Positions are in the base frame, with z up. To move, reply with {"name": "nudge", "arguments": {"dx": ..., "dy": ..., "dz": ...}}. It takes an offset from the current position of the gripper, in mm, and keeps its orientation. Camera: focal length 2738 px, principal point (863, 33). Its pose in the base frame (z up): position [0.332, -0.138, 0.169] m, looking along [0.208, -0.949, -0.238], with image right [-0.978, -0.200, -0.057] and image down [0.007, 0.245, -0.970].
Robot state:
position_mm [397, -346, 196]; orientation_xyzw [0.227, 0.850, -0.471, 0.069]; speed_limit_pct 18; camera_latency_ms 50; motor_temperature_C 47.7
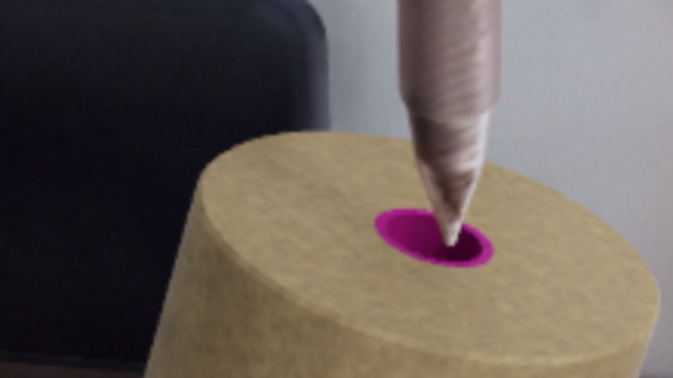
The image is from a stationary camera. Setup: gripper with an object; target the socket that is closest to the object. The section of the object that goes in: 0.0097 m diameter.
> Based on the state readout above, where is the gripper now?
[397, -346, 196]
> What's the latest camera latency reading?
50 ms
